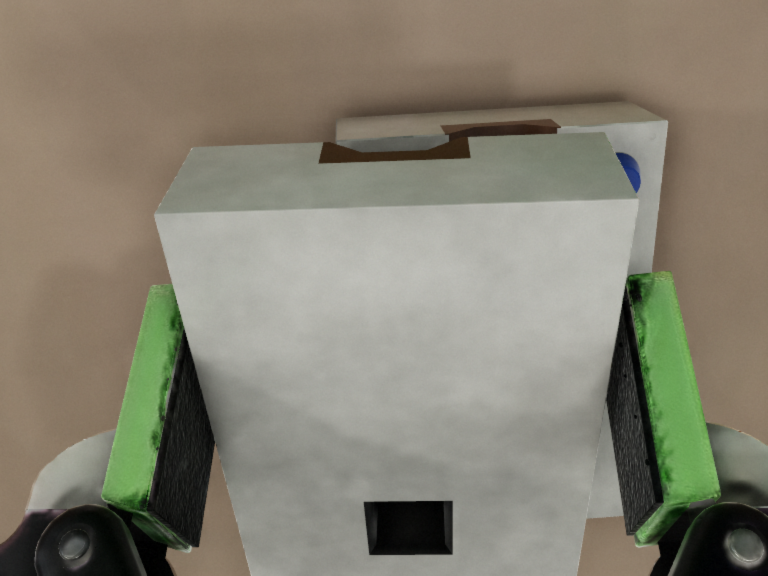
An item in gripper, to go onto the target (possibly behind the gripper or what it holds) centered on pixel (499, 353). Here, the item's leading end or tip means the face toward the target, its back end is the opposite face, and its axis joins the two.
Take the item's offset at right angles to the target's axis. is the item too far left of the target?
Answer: yes
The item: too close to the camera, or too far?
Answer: Too close
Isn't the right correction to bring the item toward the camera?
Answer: No
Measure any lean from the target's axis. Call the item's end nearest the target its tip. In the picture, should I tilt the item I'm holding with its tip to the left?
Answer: Yes
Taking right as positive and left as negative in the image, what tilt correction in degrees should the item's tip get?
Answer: -8°
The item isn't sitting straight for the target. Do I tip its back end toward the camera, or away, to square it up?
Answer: Toward
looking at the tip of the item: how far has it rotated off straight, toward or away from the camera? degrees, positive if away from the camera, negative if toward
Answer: -10°
